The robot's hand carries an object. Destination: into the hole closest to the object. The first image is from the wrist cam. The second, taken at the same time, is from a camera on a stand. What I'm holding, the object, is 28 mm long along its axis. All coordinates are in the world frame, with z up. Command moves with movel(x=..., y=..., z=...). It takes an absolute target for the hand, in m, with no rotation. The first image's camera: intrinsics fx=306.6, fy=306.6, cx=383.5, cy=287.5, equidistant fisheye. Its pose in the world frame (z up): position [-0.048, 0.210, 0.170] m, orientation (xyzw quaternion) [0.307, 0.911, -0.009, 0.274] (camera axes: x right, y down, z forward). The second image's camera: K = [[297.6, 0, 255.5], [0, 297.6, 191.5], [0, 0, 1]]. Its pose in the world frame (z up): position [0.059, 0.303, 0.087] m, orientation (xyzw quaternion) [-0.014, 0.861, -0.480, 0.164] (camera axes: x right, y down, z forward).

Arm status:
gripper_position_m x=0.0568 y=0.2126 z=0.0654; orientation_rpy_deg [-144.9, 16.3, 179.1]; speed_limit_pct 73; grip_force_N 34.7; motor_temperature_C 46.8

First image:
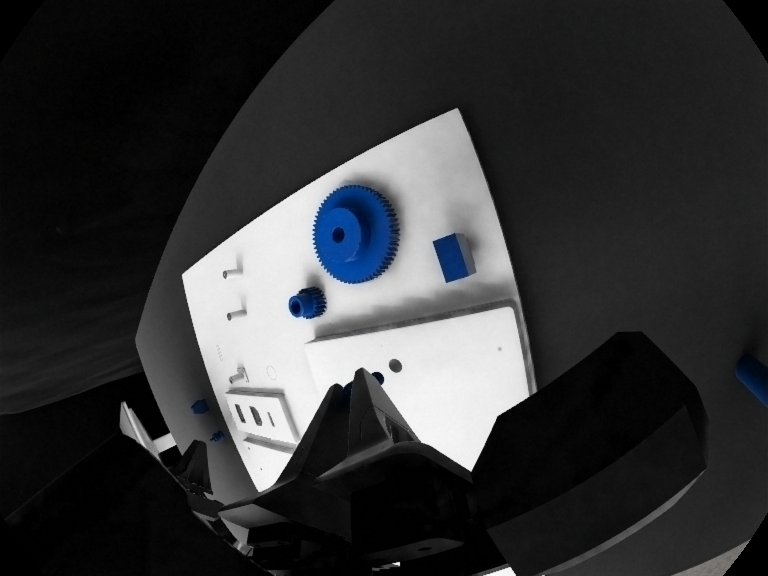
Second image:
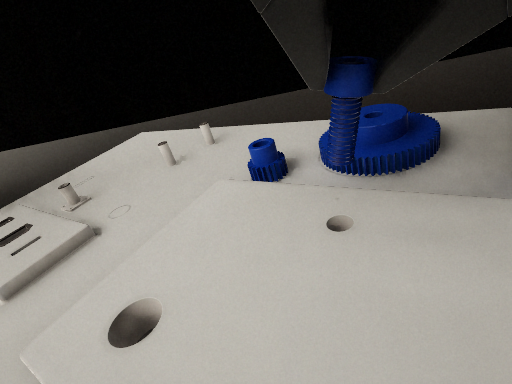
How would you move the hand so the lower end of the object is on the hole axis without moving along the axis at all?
movel(x=0.0598, y=0.2130, z=0.0654)
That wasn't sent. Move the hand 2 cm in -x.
movel(x=0.0368, y=0.2126, z=0.0654)
